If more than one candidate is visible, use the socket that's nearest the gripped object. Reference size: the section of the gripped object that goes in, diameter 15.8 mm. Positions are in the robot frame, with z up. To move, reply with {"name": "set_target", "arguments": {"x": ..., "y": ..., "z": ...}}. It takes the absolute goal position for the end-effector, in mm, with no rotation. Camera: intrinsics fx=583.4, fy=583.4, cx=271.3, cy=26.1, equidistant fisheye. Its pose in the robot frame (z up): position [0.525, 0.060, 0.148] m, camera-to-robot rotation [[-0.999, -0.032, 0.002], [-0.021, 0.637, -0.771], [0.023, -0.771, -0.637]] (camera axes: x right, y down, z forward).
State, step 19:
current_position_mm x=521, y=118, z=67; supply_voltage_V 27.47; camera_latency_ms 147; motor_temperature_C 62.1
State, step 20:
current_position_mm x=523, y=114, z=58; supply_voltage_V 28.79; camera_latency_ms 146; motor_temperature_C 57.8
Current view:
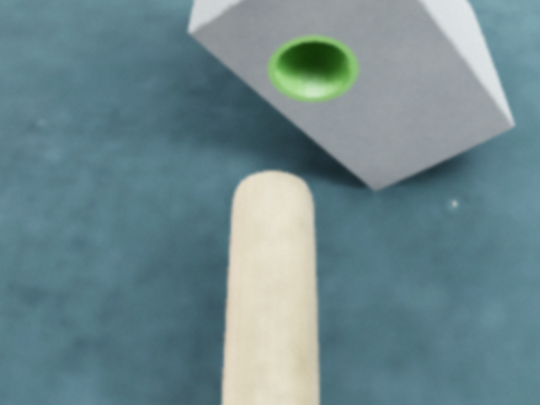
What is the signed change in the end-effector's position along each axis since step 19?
x=2, y=-4, z=-9

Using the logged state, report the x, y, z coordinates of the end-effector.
x=523, y=114, z=58

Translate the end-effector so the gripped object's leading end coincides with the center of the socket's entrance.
{"name": "set_target", "arguments": {"x": 514, "y": 79, "z": 57}}
